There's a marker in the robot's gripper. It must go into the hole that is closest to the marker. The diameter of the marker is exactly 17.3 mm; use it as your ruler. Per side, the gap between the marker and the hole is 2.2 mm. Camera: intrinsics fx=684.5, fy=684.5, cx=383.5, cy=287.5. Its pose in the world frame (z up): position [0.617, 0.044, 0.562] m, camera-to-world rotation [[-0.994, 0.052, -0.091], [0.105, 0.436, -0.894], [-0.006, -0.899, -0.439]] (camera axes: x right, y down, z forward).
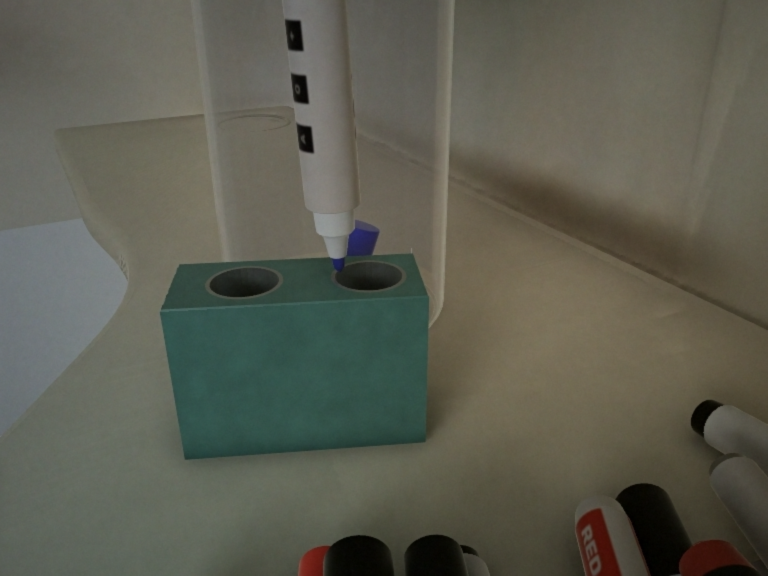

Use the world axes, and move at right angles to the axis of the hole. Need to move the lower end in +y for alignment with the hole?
yes

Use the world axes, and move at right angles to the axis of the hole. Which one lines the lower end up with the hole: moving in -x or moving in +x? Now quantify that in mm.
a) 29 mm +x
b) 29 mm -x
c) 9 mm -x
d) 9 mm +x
c

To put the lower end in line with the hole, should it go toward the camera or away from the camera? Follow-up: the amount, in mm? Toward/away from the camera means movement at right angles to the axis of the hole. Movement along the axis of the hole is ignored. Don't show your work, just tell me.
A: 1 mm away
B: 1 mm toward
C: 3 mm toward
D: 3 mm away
C

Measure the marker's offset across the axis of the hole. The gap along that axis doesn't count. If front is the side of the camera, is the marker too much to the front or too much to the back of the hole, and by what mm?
Too much to the back, 3 mm.

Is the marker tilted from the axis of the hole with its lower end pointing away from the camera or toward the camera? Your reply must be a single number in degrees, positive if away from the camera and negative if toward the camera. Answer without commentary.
2

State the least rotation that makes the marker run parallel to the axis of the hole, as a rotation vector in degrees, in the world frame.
[2, -3, 0]

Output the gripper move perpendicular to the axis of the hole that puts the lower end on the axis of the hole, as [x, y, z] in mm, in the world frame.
[-9.3, 3.5, 0.0]

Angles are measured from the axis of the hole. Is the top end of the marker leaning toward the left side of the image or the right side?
Left side
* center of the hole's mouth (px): [368, 275]
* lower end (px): [339, 271]
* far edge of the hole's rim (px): [367, 262]
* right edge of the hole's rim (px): [402, 274]
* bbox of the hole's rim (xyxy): [334, 262, 402, 290]
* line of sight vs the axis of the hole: 65 deg
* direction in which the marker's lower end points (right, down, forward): [0.05, 0.88, 0.47]
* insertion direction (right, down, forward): [0.01, 0.90, 0.44]
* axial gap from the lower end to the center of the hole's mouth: 0 mm
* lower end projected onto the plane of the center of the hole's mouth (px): [339, 272]
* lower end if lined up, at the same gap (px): [368, 274]
